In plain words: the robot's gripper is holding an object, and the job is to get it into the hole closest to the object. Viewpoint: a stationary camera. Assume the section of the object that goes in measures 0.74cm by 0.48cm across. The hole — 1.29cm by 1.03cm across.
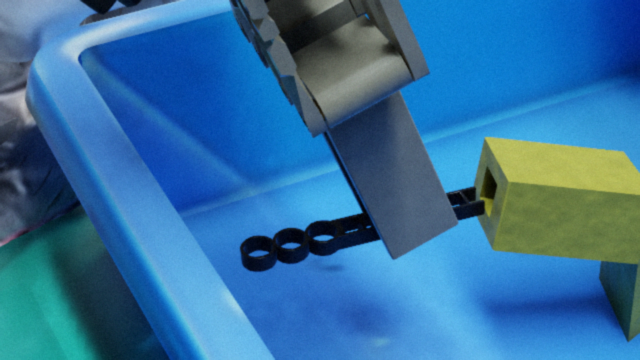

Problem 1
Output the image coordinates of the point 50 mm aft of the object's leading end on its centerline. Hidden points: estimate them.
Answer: x=308, y=241
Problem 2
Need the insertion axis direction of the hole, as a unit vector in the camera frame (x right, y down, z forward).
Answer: [0.98, 0.10, 0.17]
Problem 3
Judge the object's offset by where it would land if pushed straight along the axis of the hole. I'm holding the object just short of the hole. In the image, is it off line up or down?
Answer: down
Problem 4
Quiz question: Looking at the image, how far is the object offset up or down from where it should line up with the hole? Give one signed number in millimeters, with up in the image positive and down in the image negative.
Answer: -2.7 mm
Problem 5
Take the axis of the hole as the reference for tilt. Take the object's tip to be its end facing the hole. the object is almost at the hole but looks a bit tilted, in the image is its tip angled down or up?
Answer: its tip is angled up.
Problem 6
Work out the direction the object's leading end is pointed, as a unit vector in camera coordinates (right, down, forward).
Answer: [0.95, -0.22, 0.20]
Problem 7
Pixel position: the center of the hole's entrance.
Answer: x=488, y=191
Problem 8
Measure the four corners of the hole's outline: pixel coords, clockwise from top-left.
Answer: x=487, y=165, x=497, y=184, x=489, y=218, x=479, y=197
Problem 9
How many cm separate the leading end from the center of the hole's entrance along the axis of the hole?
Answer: 0.26 cm
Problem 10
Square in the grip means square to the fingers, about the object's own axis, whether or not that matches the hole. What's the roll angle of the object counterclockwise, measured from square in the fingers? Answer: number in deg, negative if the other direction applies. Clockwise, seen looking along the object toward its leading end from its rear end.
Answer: -9
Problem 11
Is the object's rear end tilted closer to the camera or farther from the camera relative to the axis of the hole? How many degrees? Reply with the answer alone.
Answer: closer, 3°
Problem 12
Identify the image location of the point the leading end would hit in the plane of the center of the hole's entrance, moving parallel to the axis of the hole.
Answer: x=488, y=201
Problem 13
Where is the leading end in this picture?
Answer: x=479, y=200
